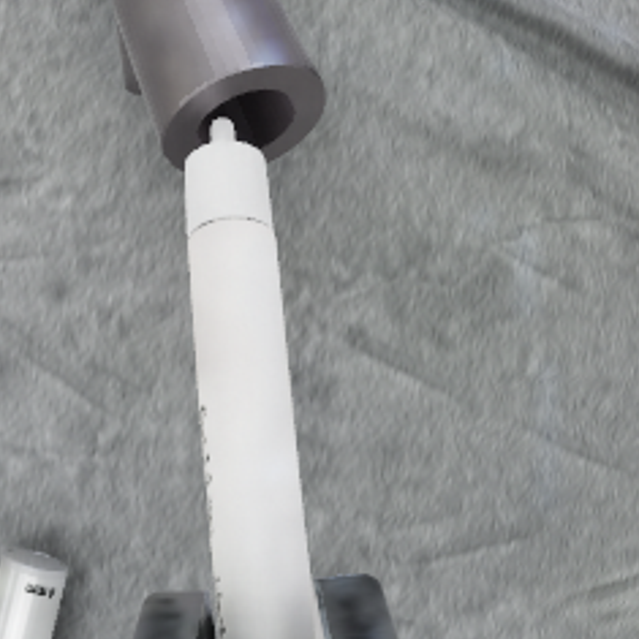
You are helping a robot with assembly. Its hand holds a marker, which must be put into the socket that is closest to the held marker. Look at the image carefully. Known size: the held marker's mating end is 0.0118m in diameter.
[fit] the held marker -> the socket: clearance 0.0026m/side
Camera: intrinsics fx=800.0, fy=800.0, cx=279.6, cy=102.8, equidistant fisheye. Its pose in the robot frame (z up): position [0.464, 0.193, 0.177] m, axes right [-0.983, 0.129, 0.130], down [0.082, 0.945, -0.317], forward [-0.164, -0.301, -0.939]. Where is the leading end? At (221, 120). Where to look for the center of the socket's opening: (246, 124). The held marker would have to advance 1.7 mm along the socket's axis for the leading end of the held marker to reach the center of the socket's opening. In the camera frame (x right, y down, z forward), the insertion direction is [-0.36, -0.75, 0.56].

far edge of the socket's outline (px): (256, 150)
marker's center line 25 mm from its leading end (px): (233, 262)
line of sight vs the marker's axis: 50.5°
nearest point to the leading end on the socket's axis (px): (249, 132)
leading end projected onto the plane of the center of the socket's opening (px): (218, 111)
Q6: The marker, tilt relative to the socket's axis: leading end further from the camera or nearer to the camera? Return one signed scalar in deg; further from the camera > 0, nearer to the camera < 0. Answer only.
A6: +6.9
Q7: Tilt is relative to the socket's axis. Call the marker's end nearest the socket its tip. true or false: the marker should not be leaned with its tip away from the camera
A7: true
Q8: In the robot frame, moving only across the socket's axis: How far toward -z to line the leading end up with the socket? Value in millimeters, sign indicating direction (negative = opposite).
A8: +5
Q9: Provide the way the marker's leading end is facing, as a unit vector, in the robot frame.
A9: [-0.07, -0.92, -0.38]
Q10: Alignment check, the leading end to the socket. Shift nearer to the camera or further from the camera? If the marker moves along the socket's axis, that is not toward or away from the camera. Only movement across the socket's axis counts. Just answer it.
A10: further
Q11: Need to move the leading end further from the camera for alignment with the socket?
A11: yes
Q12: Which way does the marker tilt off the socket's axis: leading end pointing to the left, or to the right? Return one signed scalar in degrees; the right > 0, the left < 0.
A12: +13.9
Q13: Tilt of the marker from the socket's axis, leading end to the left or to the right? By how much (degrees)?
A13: 13.9° right
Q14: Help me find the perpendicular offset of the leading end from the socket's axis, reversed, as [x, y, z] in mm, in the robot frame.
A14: [-4.8, 0.9, -5.4]
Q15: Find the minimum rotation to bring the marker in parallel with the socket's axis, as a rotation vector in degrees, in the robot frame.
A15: [-3, -6, 14]
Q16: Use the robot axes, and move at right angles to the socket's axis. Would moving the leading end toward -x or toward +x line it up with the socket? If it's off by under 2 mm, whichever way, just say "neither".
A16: -x
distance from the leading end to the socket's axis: 7 mm
